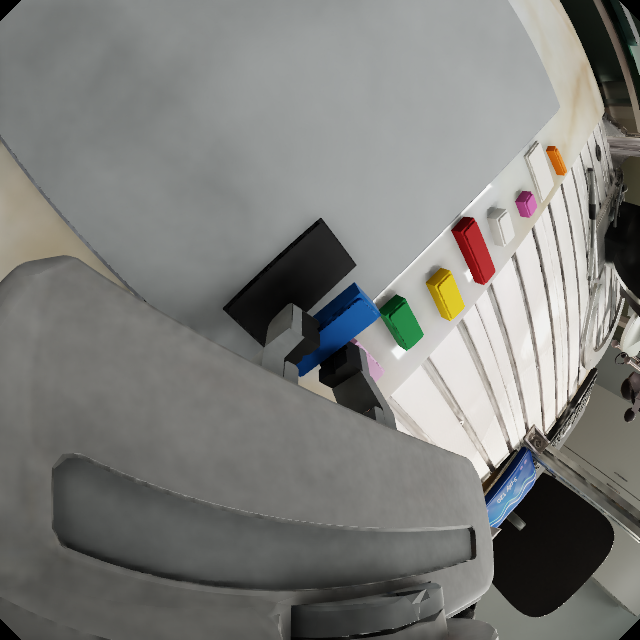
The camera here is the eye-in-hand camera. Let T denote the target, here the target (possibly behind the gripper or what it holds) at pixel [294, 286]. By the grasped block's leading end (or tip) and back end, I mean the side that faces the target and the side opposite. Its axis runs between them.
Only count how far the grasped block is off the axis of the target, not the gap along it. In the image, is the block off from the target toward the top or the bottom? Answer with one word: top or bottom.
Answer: bottom

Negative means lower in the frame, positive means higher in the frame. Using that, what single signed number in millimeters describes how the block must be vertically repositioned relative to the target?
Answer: +15.9 mm

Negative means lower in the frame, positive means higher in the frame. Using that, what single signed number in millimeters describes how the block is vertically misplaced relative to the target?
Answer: -15.9 mm

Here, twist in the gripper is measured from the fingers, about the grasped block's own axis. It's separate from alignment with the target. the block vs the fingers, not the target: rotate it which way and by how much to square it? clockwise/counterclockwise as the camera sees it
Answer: counterclockwise, 8°

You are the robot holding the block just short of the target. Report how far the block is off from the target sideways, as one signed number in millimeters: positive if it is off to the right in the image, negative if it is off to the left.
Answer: +9.0 mm

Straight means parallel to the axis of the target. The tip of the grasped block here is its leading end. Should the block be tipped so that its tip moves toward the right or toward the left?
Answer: Its tip should move toward the left.

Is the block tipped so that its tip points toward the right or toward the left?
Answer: Its tip points toward the right.

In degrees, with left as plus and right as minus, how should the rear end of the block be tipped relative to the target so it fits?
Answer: -12°

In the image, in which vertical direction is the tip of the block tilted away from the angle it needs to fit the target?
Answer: Up

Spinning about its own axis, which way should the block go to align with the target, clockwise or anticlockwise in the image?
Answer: It should go clockwise.
